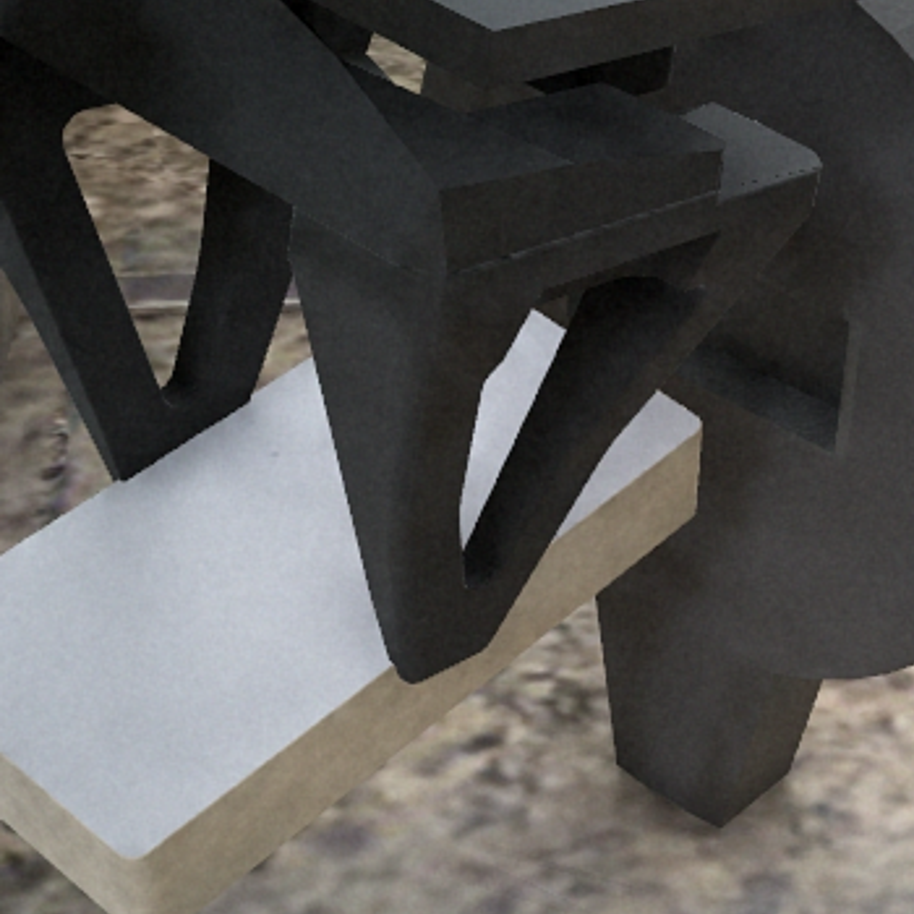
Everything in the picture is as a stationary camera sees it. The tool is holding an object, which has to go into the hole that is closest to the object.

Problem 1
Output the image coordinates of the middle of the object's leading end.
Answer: [580, 383]
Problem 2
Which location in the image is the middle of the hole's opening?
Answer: [700, 320]
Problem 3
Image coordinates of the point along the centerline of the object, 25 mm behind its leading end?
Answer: [459, 470]
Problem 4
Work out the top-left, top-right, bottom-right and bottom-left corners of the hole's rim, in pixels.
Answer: [571, 189], [850, 321], [834, 454], [567, 318]
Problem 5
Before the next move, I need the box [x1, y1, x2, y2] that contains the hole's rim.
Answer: [567, 189, 850, 454]
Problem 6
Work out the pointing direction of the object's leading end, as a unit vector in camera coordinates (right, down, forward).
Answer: [0.62, -0.53, 0.58]
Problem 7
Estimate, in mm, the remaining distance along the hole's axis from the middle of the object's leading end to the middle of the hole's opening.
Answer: 26 mm
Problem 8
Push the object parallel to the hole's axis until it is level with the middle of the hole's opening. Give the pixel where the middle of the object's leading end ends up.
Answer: [693, 320]
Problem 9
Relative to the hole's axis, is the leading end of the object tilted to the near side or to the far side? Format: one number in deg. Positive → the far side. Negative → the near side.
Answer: -6.8
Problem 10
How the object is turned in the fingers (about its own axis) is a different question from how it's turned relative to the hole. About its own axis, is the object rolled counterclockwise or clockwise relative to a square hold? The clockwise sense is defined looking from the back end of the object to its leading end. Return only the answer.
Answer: Clockwise
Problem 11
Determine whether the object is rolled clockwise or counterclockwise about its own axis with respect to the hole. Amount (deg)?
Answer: 6.7 degrees clockwise
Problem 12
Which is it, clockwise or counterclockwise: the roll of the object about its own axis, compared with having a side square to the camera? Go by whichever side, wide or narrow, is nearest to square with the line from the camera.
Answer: Counterclockwise
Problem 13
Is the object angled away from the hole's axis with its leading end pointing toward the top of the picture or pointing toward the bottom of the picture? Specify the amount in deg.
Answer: 5.1 degrees up
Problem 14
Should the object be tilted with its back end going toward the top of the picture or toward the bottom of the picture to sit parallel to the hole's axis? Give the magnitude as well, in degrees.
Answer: 5.1 degrees up
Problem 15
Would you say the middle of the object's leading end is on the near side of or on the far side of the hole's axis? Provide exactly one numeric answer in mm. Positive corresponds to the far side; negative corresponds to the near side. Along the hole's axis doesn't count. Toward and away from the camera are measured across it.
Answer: 2
